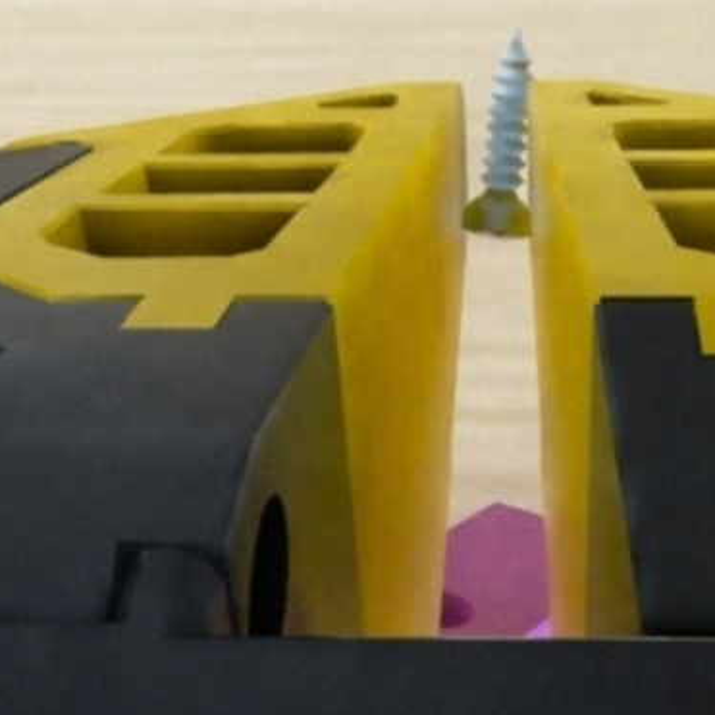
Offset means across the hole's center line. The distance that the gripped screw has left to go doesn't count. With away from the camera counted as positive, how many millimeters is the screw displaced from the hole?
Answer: -4.9 mm

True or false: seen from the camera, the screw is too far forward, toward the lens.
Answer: True

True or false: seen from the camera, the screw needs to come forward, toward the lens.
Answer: False

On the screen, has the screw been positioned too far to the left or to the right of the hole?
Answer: It has been positioned too far to the right.

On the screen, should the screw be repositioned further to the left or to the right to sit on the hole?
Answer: It should be repositioned further to the left.

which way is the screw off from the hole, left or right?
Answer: right
